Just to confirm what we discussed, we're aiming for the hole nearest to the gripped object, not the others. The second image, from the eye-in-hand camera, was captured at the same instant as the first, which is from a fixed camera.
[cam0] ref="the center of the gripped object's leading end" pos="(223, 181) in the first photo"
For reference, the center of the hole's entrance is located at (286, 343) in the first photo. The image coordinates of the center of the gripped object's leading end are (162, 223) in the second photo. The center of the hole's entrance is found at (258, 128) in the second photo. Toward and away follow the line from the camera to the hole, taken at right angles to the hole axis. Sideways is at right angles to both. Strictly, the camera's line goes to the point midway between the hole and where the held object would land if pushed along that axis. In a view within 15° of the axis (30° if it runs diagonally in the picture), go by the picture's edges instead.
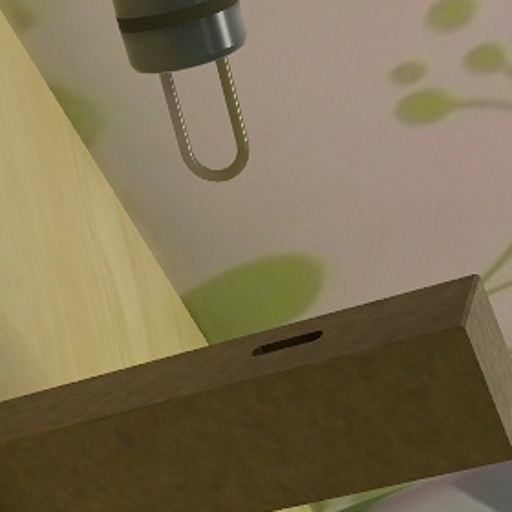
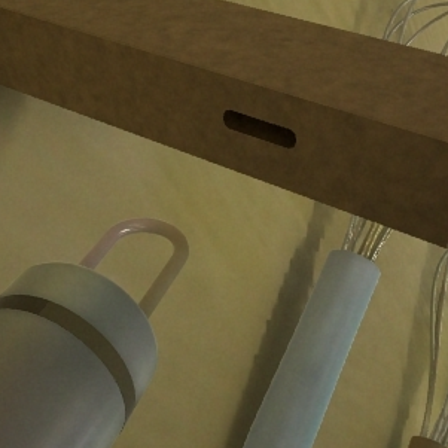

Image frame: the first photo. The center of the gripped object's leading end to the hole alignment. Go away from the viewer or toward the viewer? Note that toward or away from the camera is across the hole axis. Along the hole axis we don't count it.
toward
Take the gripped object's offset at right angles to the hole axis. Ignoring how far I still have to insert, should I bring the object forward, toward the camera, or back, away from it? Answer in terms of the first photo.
I should bring it forward.
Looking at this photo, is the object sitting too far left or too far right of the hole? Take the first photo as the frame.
It's sitting too far right.
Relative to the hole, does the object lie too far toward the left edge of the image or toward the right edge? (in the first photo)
It lies too far toward the right edge.
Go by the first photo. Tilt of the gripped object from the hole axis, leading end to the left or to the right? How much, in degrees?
left, 9.1 degrees
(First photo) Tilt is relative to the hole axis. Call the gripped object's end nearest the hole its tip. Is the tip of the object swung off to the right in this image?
No.
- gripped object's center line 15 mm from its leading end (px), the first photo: (199, 92)
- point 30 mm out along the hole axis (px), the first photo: (216, 186)
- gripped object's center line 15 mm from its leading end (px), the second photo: (110, 292)
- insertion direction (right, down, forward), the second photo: [0.56, -0.51, 0.66]
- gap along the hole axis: 29.9 mm
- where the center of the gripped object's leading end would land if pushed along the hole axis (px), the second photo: (263, 121)
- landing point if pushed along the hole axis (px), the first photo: (292, 338)
